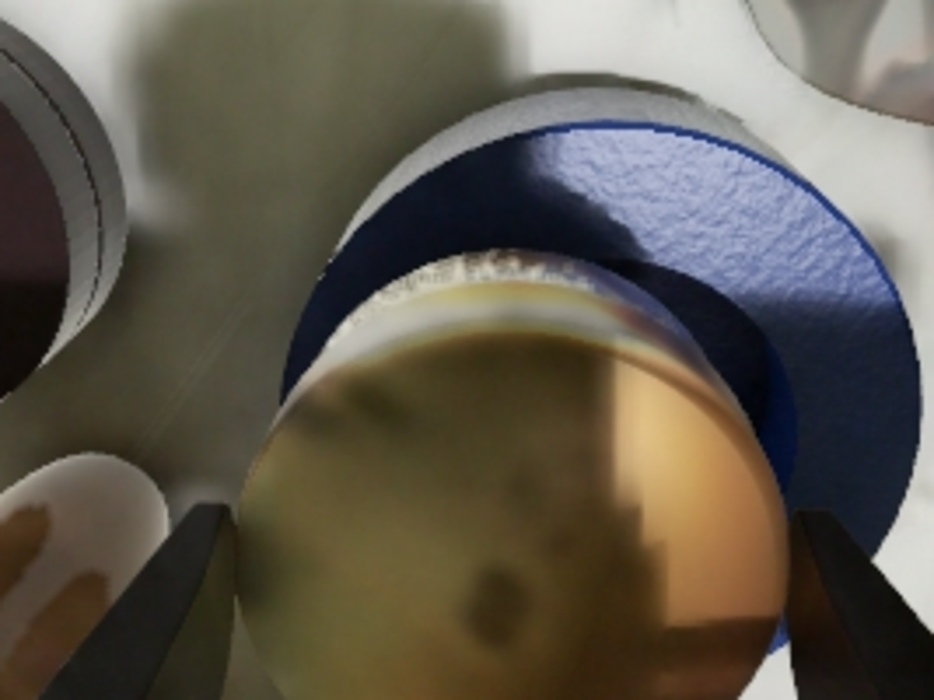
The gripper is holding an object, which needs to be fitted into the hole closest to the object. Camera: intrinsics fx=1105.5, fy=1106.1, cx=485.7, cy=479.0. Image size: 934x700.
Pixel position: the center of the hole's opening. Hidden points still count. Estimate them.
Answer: (596, 451)

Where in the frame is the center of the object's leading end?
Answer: (511, 462)

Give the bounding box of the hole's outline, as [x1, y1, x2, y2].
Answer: [399, 258, 797, 616]

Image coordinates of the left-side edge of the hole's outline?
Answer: (400, 464)

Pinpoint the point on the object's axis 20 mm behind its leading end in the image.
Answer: (510, 520)

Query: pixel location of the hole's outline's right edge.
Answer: (797, 439)

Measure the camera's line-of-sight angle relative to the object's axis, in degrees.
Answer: 24

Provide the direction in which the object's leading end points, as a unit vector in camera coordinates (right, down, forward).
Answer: [0.02, -0.43, 0.90]

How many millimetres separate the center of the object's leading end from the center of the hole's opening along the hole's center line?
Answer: 25 mm

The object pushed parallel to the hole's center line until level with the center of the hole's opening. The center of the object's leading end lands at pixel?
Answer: (512, 400)

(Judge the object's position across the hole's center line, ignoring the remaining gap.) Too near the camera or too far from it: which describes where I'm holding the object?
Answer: Too near the camera.

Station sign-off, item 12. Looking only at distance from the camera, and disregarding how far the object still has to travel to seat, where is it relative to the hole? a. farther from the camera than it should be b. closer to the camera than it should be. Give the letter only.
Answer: b

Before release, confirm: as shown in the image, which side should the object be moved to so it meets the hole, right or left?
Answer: Right

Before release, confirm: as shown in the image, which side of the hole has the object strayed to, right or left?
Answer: Left

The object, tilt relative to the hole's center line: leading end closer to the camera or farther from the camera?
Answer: farther
